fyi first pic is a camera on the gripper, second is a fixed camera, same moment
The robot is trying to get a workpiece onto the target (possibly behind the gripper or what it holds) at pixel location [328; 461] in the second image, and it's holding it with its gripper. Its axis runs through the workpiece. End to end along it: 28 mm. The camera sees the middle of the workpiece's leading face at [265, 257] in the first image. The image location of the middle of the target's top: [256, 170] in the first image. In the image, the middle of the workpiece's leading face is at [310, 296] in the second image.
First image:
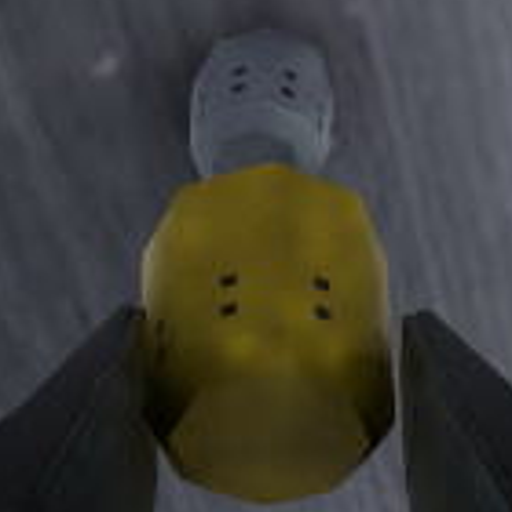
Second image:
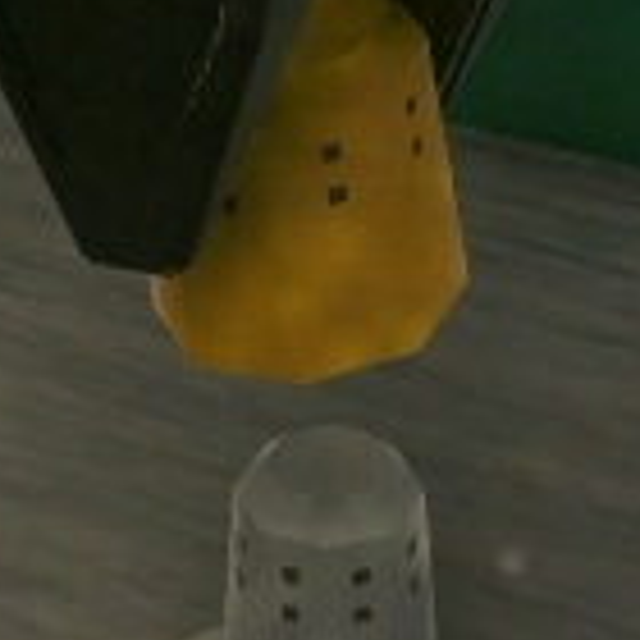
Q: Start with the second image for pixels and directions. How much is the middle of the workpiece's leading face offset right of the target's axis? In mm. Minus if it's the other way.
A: -1.4
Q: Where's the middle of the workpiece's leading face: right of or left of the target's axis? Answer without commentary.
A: left
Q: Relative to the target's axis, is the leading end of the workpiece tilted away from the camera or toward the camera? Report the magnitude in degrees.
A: toward, 1°
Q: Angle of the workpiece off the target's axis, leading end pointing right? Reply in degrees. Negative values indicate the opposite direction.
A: +6
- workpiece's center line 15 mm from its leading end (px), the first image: [267, 350]
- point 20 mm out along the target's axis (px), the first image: [247, 264]
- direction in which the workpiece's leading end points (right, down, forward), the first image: [-0.05, -0.56, 0.83]
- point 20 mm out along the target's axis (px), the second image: [326, 272]
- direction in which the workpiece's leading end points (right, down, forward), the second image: [0.14, 0.83, 0.54]
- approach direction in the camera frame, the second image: [0.04, 0.83, 0.56]
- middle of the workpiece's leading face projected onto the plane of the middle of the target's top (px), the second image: [312, 469]
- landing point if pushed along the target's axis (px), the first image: [271, 171]
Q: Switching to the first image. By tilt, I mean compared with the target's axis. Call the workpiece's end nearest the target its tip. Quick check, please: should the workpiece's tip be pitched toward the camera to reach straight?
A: No
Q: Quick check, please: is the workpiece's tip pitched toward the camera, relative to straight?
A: Yes
